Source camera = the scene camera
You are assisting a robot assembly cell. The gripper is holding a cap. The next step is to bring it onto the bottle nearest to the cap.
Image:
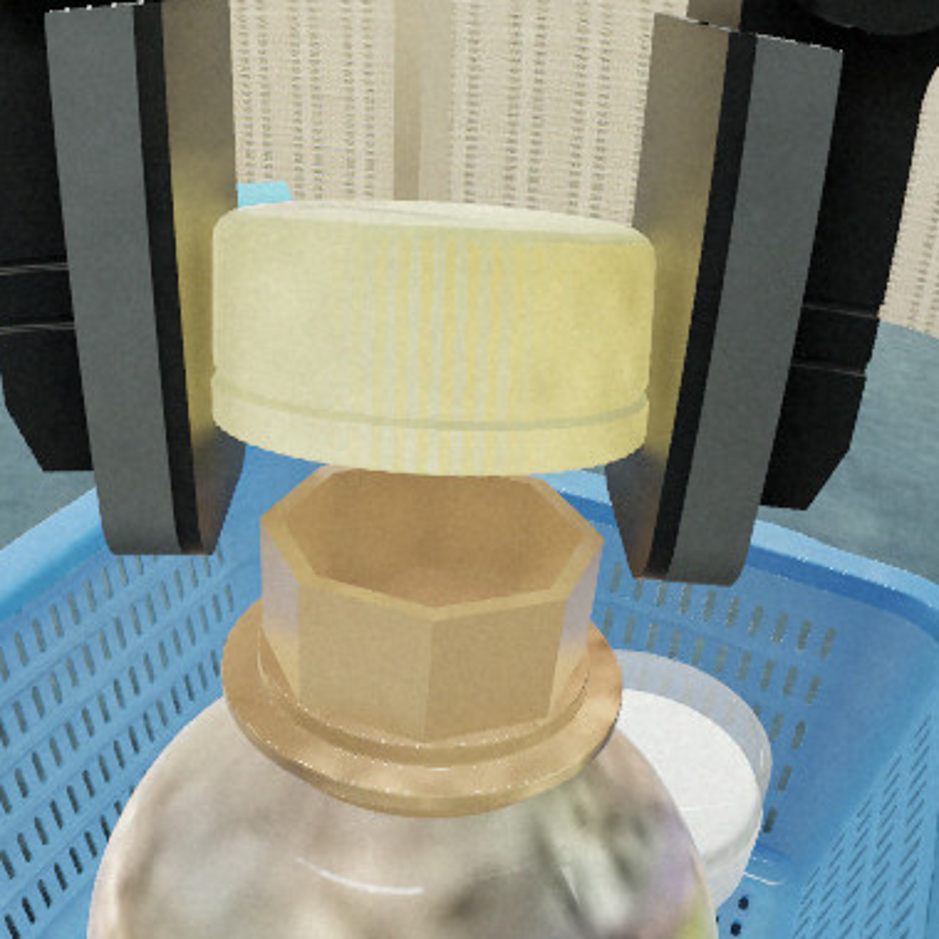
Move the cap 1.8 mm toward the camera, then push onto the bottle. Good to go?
Not yet. Tilt the cap's top 8.8° toward the camera, pivoting on its bottom. Then make that move, and push it straight on.
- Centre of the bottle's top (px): (432, 525)
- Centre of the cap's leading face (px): (429, 412)
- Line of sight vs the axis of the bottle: 61.4°
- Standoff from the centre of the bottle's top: 8.1 mm
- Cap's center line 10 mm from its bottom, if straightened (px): (437, 278)
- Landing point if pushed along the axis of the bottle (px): (422, 513)
